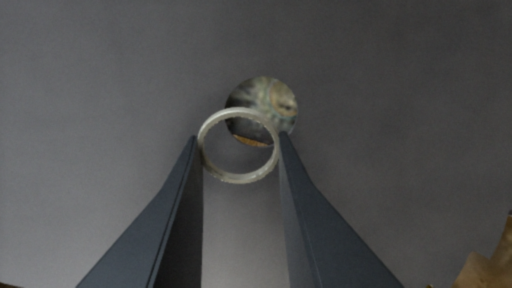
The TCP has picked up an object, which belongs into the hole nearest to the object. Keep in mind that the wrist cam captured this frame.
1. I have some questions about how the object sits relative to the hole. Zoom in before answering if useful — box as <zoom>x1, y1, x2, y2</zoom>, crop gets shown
<zoom>150, 20, 330, 200</zoom>
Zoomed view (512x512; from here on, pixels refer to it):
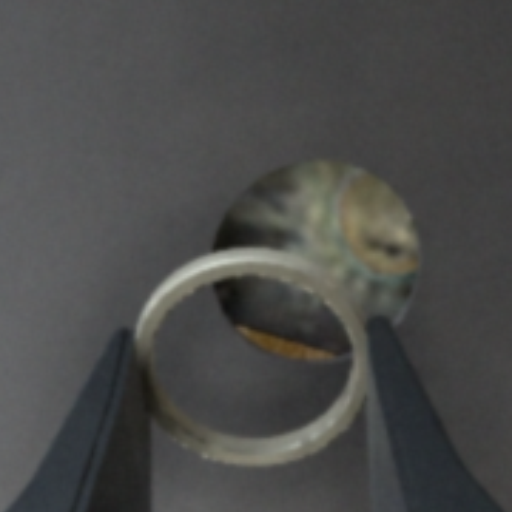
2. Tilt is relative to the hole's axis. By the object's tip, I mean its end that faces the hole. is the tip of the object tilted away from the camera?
no
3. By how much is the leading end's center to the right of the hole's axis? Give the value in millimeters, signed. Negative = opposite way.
-11.2
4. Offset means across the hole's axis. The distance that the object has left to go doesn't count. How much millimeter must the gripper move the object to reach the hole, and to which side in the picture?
11.2 mm to the right
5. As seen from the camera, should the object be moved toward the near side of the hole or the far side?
near
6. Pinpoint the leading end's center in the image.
[254, 356]
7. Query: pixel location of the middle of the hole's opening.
[317, 267]
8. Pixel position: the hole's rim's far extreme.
[337, 362]
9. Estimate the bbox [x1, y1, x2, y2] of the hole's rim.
[210, 160, 420, 364]
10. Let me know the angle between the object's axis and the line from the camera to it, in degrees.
30°
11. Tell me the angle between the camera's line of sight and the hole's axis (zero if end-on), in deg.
17°
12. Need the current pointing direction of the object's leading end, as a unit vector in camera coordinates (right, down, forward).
[-0.02, -0.50, 0.87]
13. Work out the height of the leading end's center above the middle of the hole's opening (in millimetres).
16.8 mm
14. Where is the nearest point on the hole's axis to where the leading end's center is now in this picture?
[331, 304]
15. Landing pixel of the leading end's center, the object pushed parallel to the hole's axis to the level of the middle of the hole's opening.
[249, 313]
